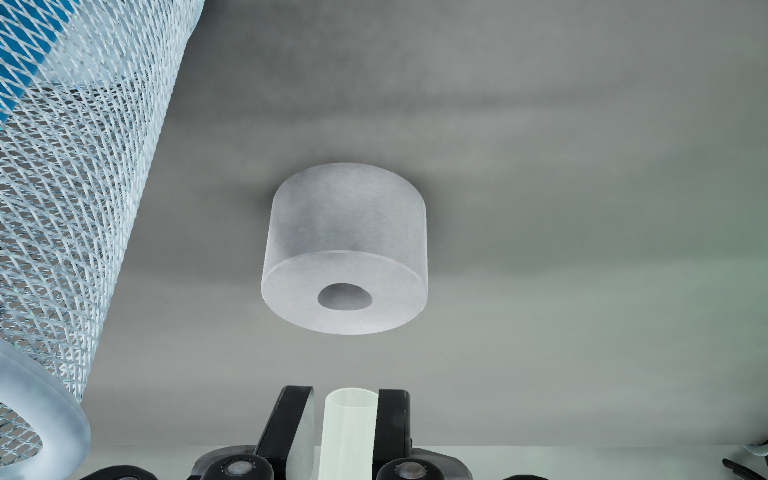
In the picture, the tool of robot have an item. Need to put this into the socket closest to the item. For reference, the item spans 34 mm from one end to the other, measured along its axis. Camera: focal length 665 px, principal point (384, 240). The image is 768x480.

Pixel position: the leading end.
(355, 398)
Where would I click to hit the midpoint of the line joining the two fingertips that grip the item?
(351, 432)
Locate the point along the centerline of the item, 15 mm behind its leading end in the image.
(351, 459)
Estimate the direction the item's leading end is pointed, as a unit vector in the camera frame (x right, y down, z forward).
[0.04, -0.83, 0.55]
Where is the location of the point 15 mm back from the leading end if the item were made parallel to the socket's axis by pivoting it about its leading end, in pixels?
(352, 458)
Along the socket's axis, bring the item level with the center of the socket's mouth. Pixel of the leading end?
(359, 289)
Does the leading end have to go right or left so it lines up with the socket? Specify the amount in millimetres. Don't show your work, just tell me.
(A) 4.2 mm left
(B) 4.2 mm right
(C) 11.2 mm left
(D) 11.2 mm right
A
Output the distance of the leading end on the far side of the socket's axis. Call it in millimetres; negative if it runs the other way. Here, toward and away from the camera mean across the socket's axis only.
-5.3
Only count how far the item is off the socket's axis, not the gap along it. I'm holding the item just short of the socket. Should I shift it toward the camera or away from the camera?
I should shift it away from the camera.
